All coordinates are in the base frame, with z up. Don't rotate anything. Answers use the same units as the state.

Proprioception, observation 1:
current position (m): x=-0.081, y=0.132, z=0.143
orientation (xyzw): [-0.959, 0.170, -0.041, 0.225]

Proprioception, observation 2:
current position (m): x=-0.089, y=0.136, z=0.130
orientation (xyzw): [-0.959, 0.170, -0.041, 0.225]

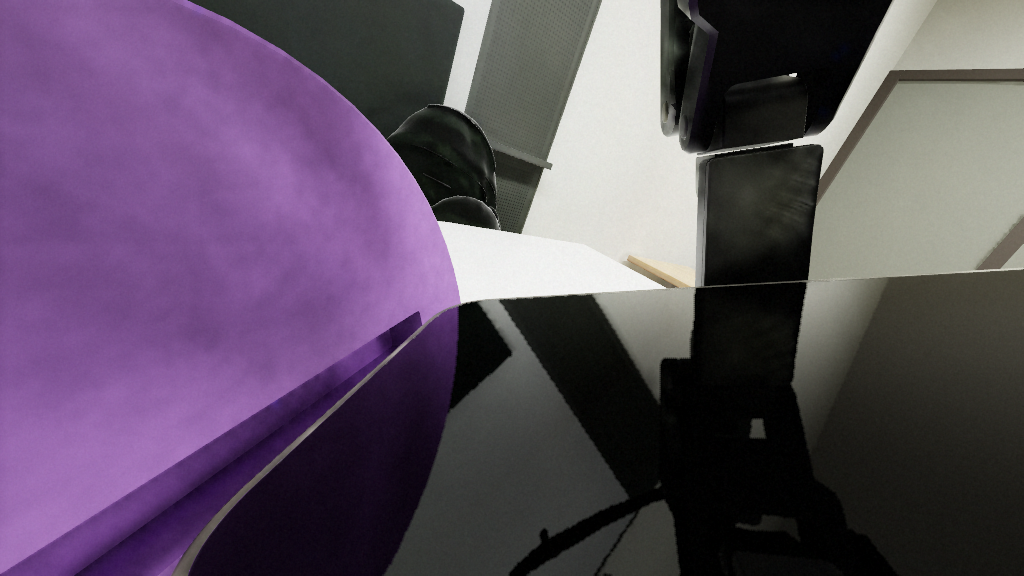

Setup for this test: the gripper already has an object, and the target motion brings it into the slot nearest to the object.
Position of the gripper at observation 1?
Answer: x=-0.081, y=0.132, z=0.143
